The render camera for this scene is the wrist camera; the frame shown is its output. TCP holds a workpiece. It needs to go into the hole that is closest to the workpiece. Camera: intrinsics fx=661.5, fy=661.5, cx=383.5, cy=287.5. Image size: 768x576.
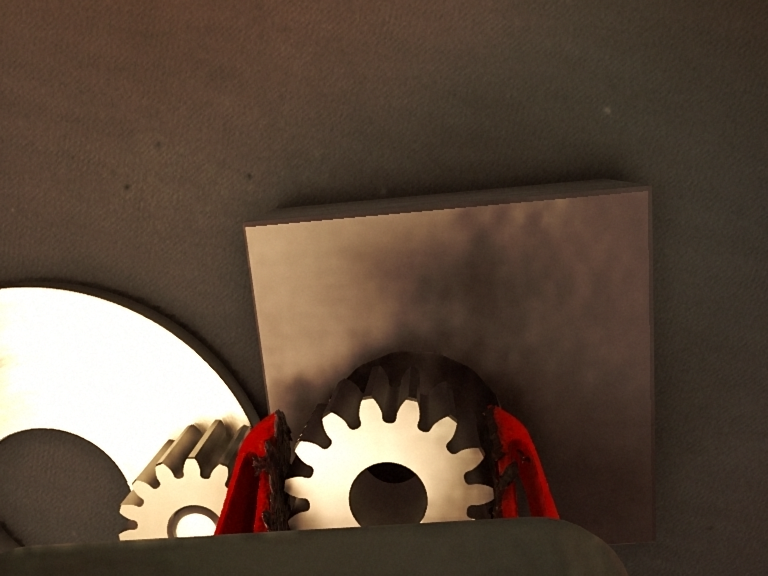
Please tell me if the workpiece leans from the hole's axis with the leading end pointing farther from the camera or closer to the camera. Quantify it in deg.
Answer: Farther, 4°
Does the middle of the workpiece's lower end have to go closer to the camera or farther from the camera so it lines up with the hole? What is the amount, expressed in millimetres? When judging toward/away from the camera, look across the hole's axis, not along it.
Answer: Farther, 0.7 mm
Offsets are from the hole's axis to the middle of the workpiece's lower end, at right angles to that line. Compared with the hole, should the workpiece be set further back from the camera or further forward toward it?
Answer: Further back
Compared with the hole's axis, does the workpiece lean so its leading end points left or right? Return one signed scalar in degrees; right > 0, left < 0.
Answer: 1
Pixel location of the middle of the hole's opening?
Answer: (413, 440)
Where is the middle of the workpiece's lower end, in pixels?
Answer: (393, 452)
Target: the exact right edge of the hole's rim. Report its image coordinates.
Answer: (508, 442)
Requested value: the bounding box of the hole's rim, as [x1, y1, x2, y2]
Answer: [320, 351, 507, 524]
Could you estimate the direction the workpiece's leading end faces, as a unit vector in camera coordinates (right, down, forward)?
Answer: [0.06, -0.13, 0.99]
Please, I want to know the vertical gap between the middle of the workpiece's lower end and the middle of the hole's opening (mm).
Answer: 8.1 mm
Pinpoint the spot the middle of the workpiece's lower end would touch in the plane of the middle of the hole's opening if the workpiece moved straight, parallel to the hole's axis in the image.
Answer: (394, 437)
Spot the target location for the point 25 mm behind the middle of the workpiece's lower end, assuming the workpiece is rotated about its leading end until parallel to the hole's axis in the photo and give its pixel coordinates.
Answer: (391, 508)
